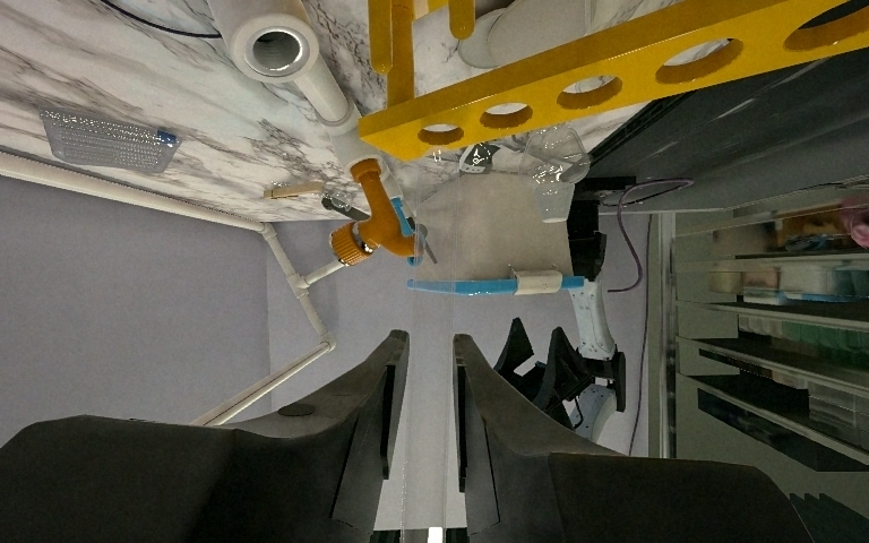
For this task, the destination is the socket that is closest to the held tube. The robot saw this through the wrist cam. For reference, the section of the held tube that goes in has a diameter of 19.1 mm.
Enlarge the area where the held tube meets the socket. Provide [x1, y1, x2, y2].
[350, 80, 550, 280]
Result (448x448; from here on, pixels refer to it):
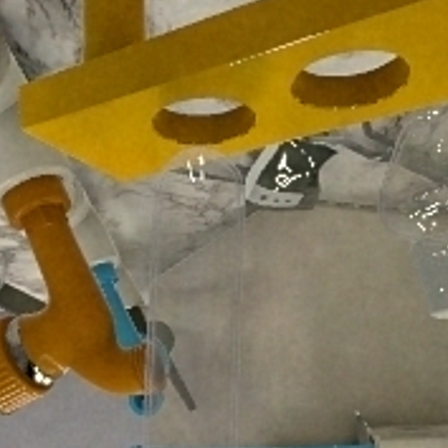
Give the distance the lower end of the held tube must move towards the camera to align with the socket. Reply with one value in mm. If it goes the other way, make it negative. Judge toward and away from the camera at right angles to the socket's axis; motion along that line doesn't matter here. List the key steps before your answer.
Leading end at (201, 152), socket at (204, 123)
Gap along the axis ≈ 6.1 mm
Pushed straight in, it lands at (200, 124)
Its miss has a component of 1.3 px further from the camera
Scale that way ≈ 2.04 px/mm
Offset = 1.3 / 2.04 = 0.6 mm
So: 0.6
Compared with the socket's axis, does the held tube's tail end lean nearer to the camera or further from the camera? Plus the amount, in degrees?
nearer, 5°
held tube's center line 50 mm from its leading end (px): (191, 382)
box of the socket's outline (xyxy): [152, 98, 254, 144]
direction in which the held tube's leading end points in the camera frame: [0.04, -1.00, 0.09]
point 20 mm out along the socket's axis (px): (207, 216)
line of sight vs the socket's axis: 66°
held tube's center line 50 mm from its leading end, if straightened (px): (209, 384)
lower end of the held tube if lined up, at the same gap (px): (205, 151)
